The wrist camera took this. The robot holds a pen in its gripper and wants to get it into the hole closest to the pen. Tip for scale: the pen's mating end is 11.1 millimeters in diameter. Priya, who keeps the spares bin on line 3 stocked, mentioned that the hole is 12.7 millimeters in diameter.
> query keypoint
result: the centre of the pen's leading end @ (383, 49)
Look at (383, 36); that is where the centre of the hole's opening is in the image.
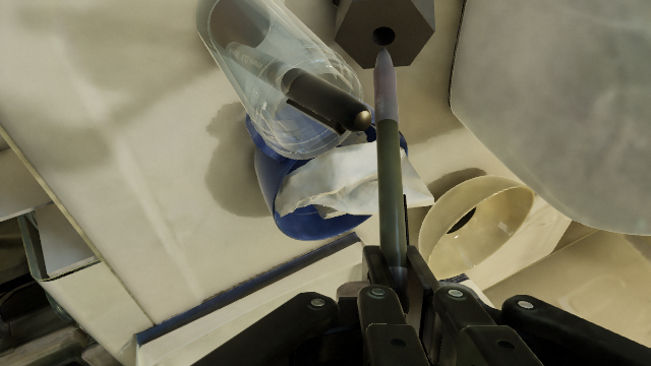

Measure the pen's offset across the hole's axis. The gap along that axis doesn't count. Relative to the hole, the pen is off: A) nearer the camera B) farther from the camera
A

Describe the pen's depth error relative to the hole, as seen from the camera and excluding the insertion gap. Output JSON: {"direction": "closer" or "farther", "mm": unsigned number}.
{"direction": "closer", "mm": 6.9}

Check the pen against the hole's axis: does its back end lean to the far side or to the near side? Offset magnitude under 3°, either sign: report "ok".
ok

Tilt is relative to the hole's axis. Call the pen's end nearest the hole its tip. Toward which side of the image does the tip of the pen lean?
Left

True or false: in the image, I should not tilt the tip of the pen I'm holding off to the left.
True
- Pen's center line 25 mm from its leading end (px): (385, 86)
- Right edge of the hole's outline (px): (395, 36)
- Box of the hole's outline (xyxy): [371, 26, 395, 45]
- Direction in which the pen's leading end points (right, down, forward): [0.03, -0.88, 0.48]
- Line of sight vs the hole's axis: 41.4°
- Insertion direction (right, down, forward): [0.09, -0.87, 0.48]
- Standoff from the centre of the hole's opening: 17.1 mm
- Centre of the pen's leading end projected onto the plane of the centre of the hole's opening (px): (384, 26)
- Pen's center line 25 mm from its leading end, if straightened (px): (381, 86)
